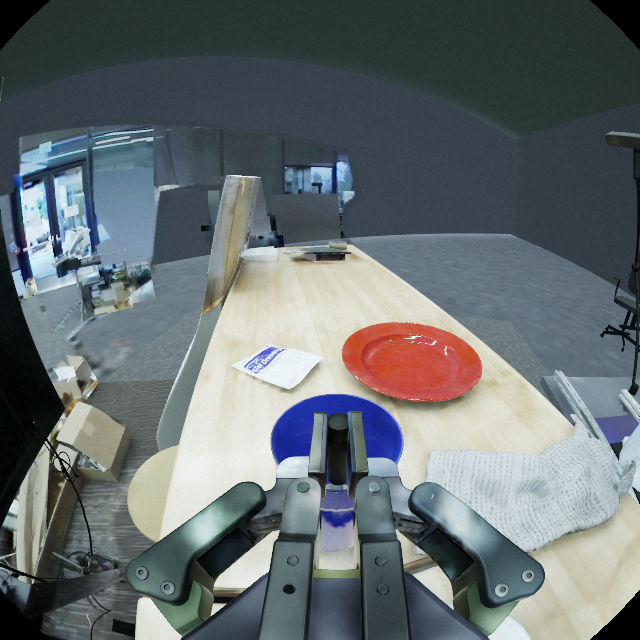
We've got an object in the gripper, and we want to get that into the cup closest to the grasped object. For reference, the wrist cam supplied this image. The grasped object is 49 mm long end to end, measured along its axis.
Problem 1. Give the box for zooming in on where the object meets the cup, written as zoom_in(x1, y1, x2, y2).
zoom_in(130, 250, 520, 640)
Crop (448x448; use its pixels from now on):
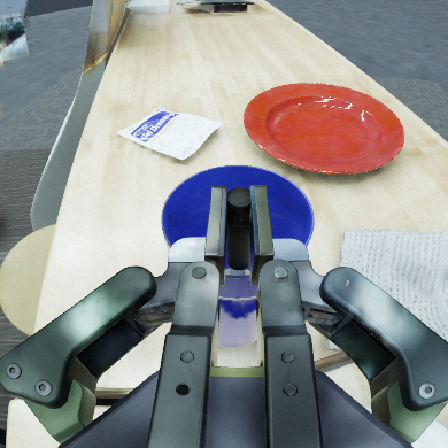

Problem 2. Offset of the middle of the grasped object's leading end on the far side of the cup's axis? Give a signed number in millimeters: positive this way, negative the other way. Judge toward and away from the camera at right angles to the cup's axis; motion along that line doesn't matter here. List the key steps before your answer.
Leading end at [239, 260], cup at [238, 212]
Gap along the axis ≈ 0.7 mm
Pushed straight in, it lands at [238, 261]
Its miss has a component of 48.3 px toward the camera
Scale that way ≈ 1.44 px/mm
Offset = 48.3 / 1.44 = 33.5 mm
Answer: -33.5

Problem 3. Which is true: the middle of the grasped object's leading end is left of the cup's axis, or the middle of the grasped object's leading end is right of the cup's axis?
Right

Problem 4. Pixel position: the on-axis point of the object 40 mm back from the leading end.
[240, 209]

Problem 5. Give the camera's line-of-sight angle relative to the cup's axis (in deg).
42 degrees

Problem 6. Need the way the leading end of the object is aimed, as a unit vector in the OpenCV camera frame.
[0.03, 0.89, 0.45]

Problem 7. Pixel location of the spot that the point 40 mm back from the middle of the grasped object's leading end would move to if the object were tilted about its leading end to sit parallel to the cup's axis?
[241, 207]
